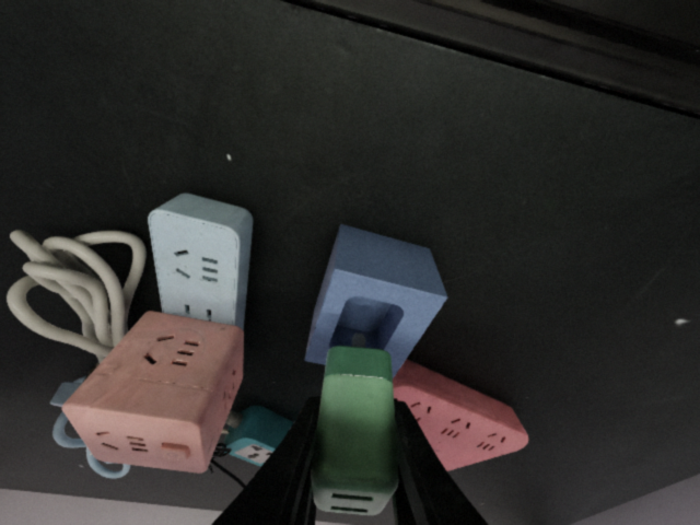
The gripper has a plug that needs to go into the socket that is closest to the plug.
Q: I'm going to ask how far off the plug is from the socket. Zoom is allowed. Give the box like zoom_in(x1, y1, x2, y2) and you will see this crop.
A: zoom_in(190, 155, 560, 525)
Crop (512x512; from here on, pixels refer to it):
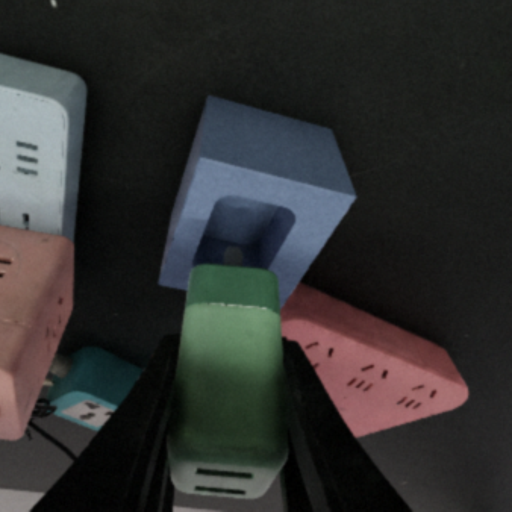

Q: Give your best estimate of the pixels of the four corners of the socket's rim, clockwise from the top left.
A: (219, 191), (301, 211), (258, 285), (188, 270)

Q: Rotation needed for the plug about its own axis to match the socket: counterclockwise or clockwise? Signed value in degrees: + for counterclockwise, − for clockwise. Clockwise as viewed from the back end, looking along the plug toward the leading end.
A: -13

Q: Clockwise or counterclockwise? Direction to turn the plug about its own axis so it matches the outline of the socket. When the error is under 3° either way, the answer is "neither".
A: Clockwise

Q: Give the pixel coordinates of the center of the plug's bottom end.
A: (232, 258)

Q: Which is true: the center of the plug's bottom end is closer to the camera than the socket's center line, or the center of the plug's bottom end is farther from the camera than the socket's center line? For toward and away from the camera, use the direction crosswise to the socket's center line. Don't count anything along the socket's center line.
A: Closer

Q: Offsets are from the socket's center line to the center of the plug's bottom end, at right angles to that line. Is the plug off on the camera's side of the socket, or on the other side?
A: the camera's side

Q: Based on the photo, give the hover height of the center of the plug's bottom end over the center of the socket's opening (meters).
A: 0.0114 m

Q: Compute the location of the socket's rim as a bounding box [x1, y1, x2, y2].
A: [188, 191, 301, 285]

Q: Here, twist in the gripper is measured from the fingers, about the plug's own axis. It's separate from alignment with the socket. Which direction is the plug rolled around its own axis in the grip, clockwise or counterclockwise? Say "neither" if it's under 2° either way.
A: neither

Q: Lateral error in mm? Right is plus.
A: -3.3 mm

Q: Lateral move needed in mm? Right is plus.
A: 3.3 mm

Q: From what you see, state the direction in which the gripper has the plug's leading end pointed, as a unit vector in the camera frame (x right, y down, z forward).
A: [0.06, -0.64, 0.77]

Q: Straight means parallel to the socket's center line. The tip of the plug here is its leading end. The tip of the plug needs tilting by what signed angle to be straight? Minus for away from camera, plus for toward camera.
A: -4°

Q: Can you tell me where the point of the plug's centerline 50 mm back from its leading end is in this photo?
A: (224, 426)

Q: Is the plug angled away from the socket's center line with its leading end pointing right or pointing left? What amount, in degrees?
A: Right, 2°

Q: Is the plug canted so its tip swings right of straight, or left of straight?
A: Right

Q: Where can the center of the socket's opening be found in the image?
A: (241, 243)

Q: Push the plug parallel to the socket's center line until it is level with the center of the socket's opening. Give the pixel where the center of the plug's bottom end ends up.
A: (232, 234)

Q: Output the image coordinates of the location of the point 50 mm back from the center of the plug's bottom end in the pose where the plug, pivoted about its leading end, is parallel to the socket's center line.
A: (229, 421)
